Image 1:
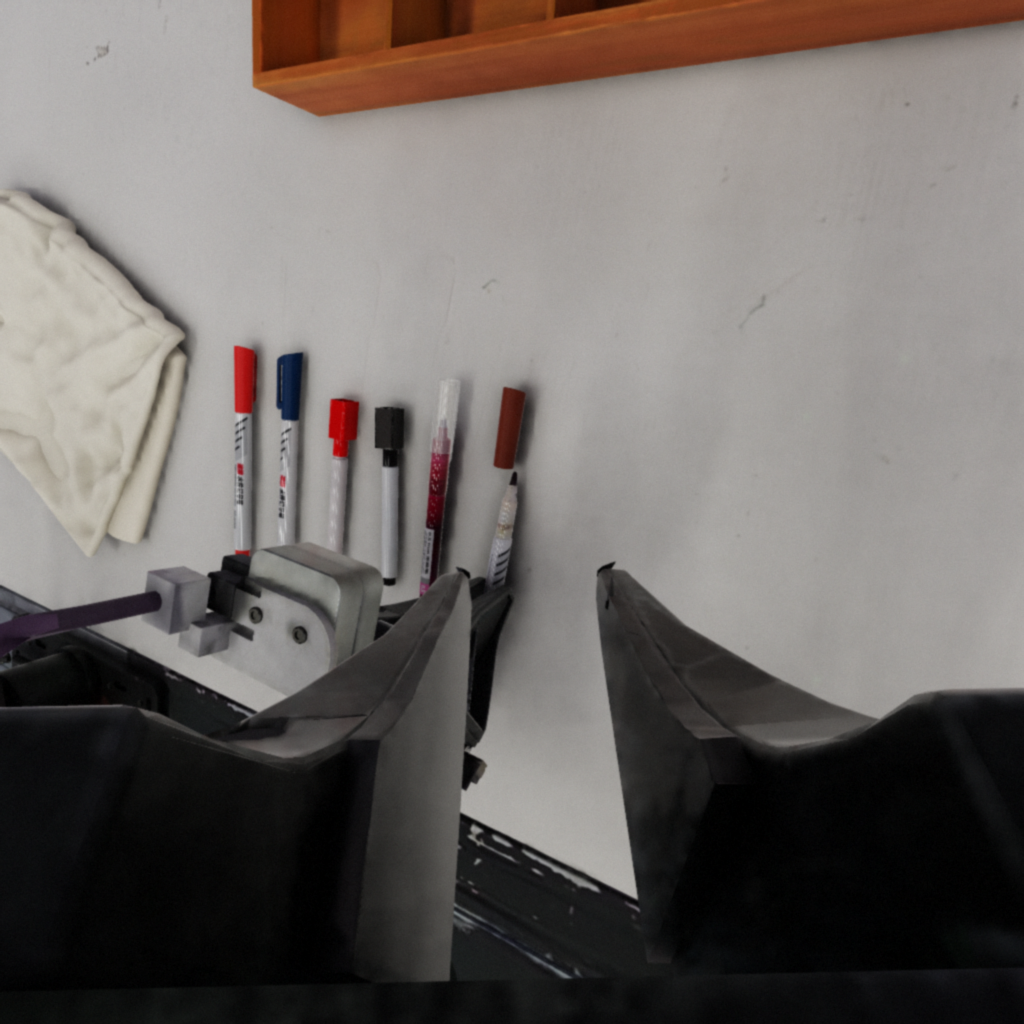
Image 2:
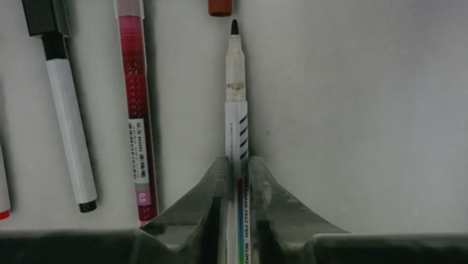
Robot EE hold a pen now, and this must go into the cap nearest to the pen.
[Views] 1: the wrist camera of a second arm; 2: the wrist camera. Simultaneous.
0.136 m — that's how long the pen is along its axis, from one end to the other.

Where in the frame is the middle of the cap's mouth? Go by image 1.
(503, 466)
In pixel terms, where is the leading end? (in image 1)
(515, 471)
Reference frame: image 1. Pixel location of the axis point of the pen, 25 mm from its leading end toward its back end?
(506, 517)
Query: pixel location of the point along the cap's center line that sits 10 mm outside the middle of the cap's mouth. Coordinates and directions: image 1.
(500, 485)
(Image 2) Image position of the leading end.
(234, 19)
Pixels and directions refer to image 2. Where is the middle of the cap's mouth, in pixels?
(220, 14)
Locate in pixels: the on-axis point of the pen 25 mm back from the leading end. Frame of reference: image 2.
(235, 76)
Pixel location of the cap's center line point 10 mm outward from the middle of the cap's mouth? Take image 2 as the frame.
(221, 38)
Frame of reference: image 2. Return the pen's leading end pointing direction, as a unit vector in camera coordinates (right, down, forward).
[-0.02, -1.00, -0.07]
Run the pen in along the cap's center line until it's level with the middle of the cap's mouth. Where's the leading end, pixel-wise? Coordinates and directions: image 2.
(234, 15)
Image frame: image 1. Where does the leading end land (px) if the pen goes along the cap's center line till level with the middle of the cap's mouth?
(515, 468)
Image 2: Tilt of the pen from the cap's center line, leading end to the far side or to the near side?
Far side
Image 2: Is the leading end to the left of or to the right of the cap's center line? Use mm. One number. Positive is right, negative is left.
6.1
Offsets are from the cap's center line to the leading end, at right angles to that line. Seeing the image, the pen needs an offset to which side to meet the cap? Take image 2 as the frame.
The left
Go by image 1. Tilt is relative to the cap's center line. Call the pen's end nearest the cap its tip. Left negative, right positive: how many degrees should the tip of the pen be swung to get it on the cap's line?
-2.1°
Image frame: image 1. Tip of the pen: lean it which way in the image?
Left
